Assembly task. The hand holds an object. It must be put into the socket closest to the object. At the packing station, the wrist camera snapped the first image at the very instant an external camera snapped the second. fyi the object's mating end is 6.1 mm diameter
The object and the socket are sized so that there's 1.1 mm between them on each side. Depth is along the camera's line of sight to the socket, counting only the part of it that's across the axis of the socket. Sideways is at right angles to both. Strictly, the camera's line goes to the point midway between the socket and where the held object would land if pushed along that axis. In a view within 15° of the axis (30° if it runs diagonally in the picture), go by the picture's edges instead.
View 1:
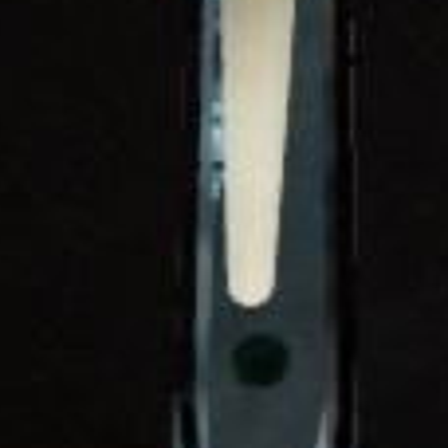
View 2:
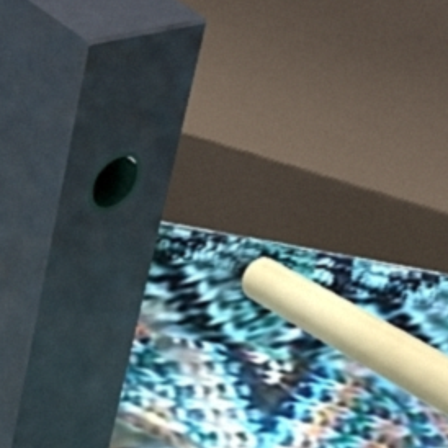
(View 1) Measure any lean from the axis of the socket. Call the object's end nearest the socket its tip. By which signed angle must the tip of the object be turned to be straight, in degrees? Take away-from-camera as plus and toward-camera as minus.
-12°

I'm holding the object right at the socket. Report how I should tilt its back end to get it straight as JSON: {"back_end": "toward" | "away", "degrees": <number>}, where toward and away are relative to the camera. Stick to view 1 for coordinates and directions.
{"back_end": "away", "degrees": 12}

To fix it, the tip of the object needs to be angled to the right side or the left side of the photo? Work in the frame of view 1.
It needs to be angled to the right side.

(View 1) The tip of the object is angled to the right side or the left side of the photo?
It is angled to the left side.

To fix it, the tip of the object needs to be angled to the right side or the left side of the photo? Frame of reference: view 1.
It needs to be angled to the right side.

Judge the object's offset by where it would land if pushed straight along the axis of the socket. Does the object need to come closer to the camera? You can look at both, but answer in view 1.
No.
